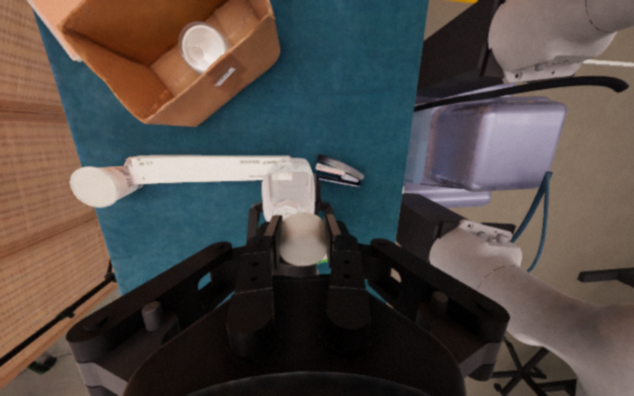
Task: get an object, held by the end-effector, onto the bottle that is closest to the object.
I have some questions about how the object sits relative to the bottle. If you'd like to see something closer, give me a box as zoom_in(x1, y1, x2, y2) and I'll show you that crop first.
zoom_in(240, 160, 360, 280)
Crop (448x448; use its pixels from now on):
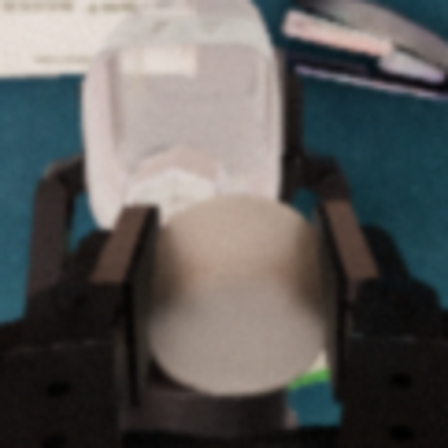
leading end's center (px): (237,257)
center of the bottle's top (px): (176,223)
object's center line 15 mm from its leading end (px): (237,316)
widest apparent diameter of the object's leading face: 167 px
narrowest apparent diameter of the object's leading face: 122 px
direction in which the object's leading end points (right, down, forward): [-0.05, -0.58, 0.82]
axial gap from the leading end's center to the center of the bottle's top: 26.7 mm
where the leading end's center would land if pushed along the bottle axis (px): (236,206)
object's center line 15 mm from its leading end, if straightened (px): (239,295)
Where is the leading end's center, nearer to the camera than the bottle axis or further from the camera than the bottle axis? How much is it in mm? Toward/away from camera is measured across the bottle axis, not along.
nearer, 5.0 mm
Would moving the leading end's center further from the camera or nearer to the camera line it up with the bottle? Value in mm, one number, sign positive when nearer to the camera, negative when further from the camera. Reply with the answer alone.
-5.0
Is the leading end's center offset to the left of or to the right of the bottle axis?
right
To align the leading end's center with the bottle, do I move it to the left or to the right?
left
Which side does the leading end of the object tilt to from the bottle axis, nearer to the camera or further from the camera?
nearer
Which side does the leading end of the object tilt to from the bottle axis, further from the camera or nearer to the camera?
nearer
